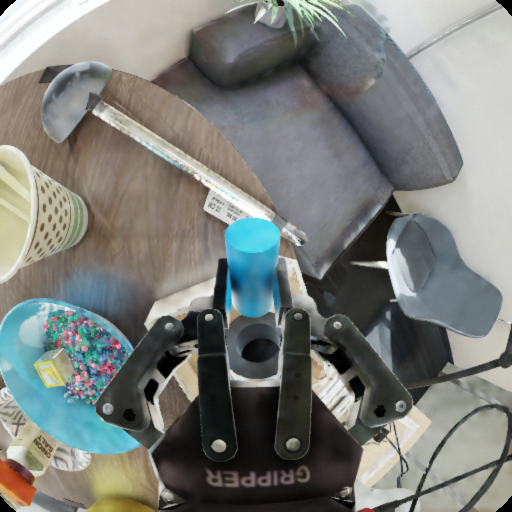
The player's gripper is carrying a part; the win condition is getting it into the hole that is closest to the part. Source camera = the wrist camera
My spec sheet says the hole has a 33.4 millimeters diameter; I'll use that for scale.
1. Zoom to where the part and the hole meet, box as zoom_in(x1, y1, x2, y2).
zoom_in(110, 210, 340, 440)
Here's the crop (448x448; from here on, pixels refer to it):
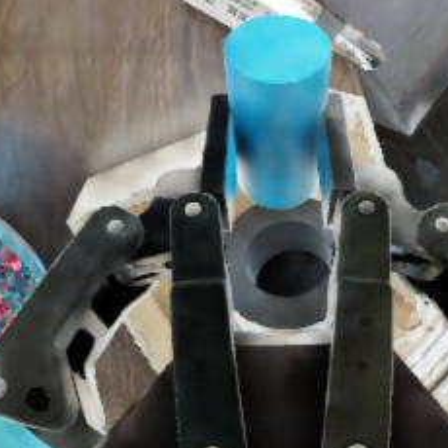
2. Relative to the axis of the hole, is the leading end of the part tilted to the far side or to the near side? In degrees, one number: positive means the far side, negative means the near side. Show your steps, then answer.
If it were straight, the part would be seen about 37° from end-on
It's seen about 36° from end-on
Its back end leans 37 - 36 = 1° to the near side, so its leading end points to the far side
So: 1
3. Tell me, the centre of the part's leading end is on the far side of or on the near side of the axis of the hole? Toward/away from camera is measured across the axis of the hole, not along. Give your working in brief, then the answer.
Leading end at (278, 175), hole at (287, 257)
Gap along the axis ≈ 29.5 mm
Pushed straight in, it lands at (287, 217)
Its miss has a component of 38.7 px to the far side
Scale that way ≈ 2.16 px/mm
Offset = 38.7 / 2.16 = 17.9 mm
So: far side
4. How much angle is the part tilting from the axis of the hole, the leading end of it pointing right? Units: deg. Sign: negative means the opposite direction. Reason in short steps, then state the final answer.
Leading end at (278, 175)
50 mm back along its center line: (277, 71)
If it were straight, that would be at (257, 70)
The difference has a component of 19.6 px right
At about 3.54 px/mm, that's 19.6 / 3.54 = 5.5 mm
Its back end leans asin(5.5 / 50) = 6° that way, so its leading end points left
So: -6
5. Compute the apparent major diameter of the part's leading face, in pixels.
81 px
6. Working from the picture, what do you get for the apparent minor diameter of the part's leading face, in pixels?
65 px
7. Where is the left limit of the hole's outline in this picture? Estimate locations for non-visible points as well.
(245, 266)
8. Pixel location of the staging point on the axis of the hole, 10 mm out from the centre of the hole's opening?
(284, 245)
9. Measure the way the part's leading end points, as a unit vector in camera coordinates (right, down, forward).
[0.00, 0.72, 0.69]
